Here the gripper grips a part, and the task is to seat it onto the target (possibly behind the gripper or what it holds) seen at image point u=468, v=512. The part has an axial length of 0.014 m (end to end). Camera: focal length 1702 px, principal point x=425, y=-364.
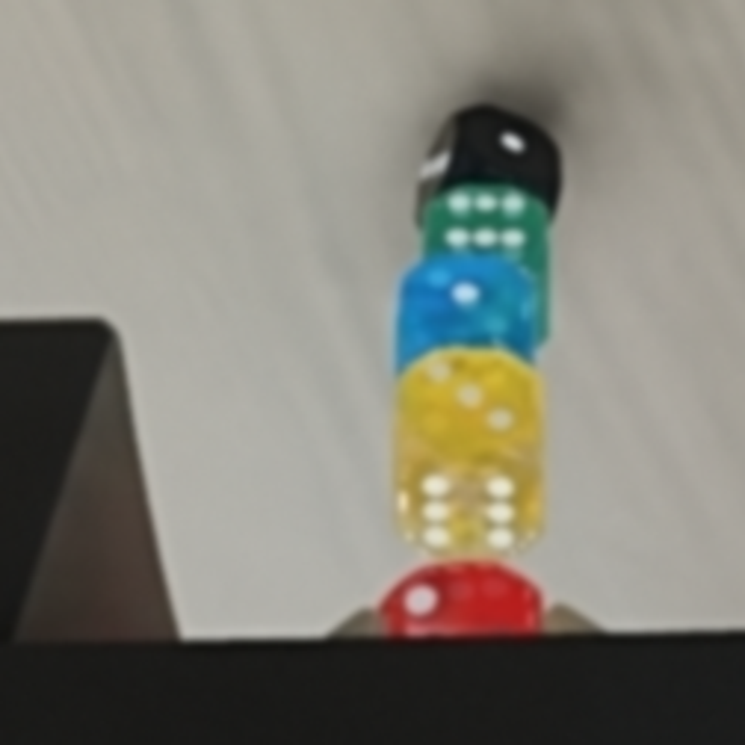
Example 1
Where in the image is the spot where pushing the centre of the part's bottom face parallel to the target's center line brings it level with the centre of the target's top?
x=466, y=518

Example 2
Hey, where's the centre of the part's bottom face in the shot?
x=464, y=614

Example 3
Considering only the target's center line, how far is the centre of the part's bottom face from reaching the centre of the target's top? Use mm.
10 mm

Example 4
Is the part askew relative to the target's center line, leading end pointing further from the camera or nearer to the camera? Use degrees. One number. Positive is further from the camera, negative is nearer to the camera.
-2.1

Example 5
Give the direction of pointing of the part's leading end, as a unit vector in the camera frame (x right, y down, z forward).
[0.00, -0.36, 0.93]

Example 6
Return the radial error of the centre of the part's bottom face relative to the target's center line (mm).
1
